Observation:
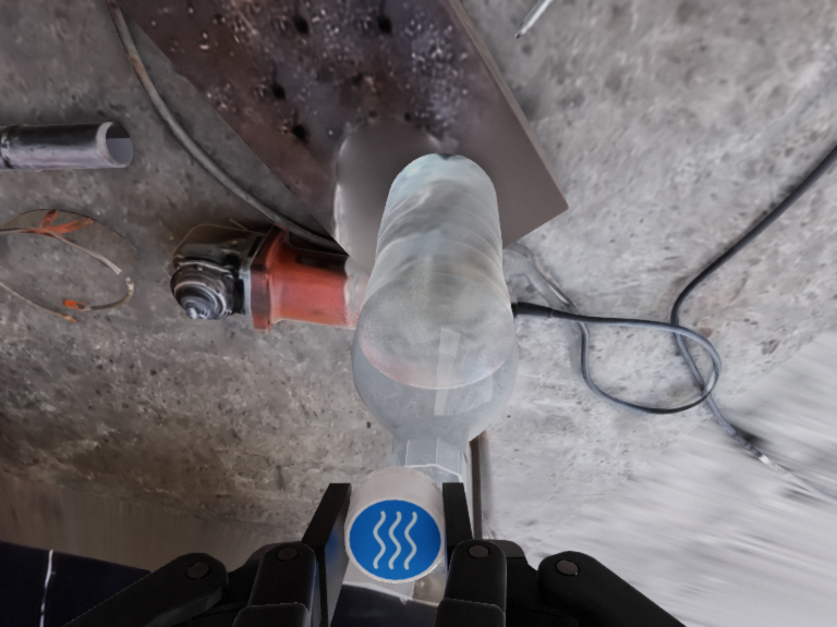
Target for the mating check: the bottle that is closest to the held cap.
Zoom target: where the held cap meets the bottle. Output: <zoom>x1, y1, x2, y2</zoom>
<zoom>250, 377, 500, 627</zoom>
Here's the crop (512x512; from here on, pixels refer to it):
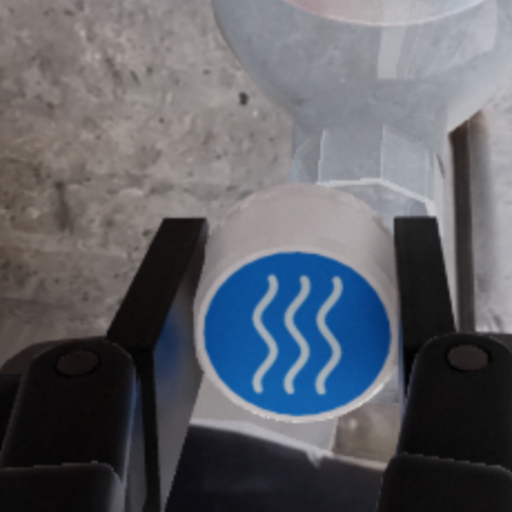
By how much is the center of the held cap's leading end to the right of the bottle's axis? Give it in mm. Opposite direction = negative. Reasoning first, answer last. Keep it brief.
Leading end at (302, 275), bottle at (365, 223)
Gap along the axis ≈ 10.1 mm
Pushed straight on, it lands at (308, 217)
Its miss has a component of 56.8 px to the left
Scale that way ≈ 6.11 px/mm
Offset = 56.8 / 6.11 = 9.3 mm
Final answer: -9.3
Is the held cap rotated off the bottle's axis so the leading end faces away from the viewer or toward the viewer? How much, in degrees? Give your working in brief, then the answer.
If it were straight, the held cap would be seen about 62° from end-on
It's seen about 34° from end-on
Its back end leans 62 - 34 = 28° toward the viewer, so its leading end points away from the viewer
Final answer: away, 28°
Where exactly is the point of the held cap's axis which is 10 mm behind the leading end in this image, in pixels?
(298, 317)
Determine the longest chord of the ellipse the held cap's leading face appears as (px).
203 px
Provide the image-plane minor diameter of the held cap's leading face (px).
179 px
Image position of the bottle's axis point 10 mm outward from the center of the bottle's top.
(361, 281)
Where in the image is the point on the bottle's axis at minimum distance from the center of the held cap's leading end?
(361, 282)
